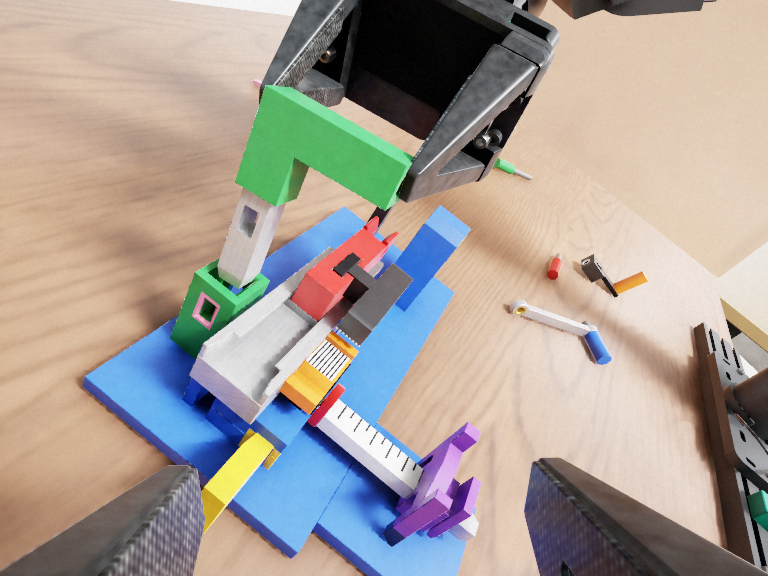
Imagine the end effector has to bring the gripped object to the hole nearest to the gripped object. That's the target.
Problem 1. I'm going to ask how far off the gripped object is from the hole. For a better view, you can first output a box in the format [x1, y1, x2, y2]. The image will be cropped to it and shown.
[150, 170, 290, 310]
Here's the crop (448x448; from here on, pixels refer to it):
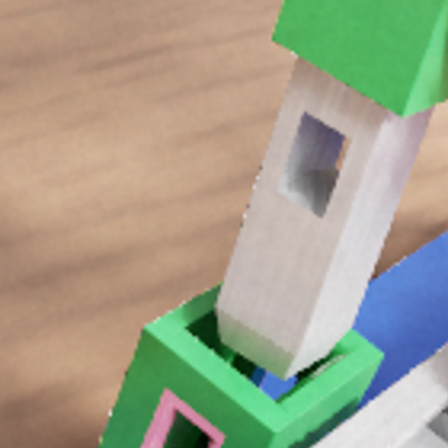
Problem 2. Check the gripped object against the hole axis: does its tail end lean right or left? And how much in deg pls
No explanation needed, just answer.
4° left
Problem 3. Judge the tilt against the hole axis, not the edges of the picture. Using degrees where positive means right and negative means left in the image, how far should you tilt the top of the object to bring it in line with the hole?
4°
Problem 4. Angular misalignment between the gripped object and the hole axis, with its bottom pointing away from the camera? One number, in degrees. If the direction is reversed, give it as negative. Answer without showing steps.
-10
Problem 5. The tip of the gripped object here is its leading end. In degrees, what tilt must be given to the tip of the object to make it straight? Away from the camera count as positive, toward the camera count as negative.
+10°
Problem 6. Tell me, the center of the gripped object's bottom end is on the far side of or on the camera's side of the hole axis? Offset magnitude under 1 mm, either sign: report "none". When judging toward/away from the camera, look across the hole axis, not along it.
camera's side
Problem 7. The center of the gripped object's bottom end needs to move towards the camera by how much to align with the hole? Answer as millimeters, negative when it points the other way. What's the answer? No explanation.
-3.3
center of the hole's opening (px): [269, 340]
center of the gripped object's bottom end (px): [273, 349]
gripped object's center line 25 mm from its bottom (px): [325, 203]
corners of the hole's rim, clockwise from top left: [187, 328], [262, 283], [347, 351], [277, 400]
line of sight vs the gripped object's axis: 57°
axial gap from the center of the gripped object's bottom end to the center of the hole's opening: 1.8 mm
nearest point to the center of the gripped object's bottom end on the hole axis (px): [273, 332]
